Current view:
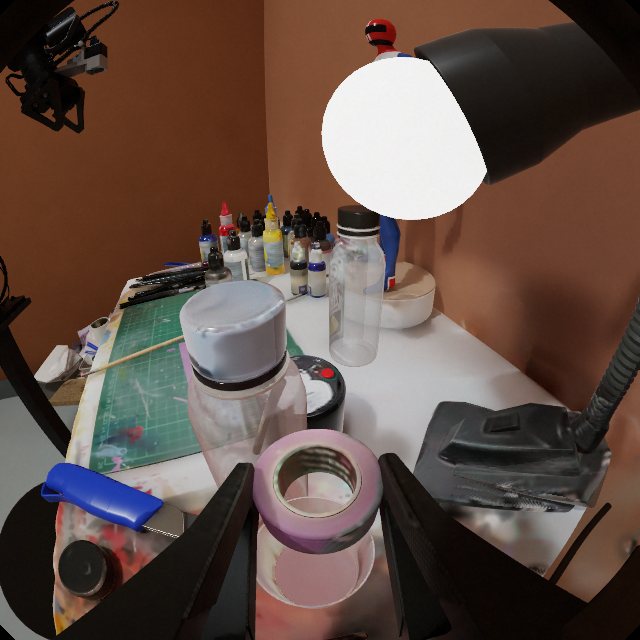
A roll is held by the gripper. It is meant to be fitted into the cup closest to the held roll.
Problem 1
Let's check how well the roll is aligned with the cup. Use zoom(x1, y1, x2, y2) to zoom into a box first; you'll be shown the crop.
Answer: zoom(200, 410, 430, 640)
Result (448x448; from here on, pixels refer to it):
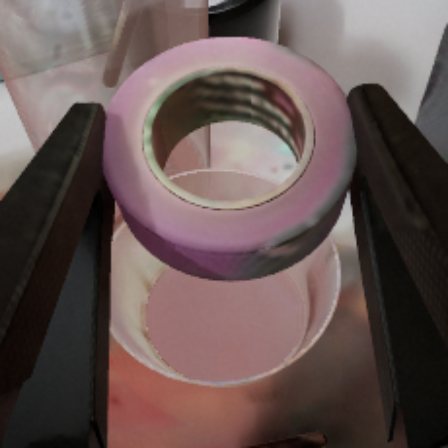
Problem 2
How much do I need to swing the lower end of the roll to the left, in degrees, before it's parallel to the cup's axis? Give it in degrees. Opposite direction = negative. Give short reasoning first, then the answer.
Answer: Lower end at (231, 176)
10 mm back along its center line: (229, 152)
If it were straight, that would be at (230, 153)
The difference has a component of 0.2 px to the left
At about 5.84 px/mm, that's 0.2 / 5.84 = 0.0 mm
Its top leans asin(0.0 / 10) = 0° that way
Answer: 0
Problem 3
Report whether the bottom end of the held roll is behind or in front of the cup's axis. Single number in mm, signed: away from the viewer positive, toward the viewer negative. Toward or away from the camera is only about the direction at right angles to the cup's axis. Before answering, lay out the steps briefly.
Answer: Lower end at (231, 176), cup at (216, 271)
Gap along the axis ≈ 32.4 mm
Pushed straight in, it lands at (234, 231)
Its miss has a component of 38.0 px away from the viewer
Scale that way ≈ 3.92 px/mm
Offset = 38.0 / 3.92 = 9.7 mm
Answer: 9.7
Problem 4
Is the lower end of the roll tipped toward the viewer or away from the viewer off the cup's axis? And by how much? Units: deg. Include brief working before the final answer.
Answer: Lower end at (231, 176)
10 mm back along its center line: (229, 152)
If it were straight, that would be at (230, 153)
The difference has a component of 0.8 px away from the viewer
At about 4.95 px/mm, that's 0.8 / 4.95 = 0.2 mm
Its top leans asin(0.2 / 10) = 1° that way, so its lower end points toward the viewer
Answer: 1° toward
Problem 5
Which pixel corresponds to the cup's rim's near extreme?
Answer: (227, 382)
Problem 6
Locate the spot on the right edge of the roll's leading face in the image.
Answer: (344, 162)
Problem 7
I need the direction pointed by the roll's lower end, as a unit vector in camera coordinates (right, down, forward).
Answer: [0.02, 0.86, 0.50]
